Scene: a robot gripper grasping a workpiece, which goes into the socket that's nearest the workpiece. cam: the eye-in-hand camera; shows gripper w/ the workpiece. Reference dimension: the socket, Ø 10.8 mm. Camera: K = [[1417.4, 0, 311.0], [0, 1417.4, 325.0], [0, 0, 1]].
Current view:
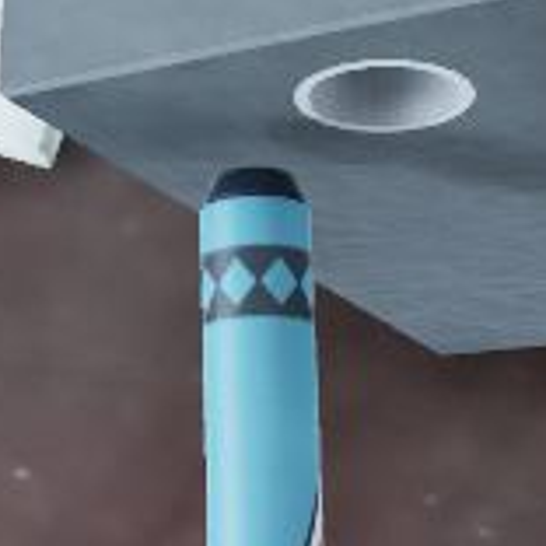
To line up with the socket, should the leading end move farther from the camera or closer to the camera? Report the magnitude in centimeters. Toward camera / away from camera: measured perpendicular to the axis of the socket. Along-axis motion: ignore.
0.46 cm closer
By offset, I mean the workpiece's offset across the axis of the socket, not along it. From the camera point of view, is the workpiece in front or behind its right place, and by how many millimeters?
Behind, 4.6 mm
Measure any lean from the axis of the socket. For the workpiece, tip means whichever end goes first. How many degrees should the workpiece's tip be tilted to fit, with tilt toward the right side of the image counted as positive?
2°
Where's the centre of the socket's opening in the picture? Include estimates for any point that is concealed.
(384, 98)
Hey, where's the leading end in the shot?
(253, 172)
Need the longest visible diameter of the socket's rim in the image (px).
153
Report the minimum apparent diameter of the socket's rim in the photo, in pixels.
60
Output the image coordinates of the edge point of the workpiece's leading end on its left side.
(207, 174)
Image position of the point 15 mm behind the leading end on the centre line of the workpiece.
(260, 374)
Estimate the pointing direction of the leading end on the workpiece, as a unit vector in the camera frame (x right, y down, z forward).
[-0.04, -0.98, 0.21]
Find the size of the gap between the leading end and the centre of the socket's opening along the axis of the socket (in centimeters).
0.39
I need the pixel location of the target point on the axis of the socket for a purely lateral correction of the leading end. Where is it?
(384, 150)
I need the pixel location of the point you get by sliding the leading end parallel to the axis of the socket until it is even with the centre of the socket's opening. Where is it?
(254, 122)
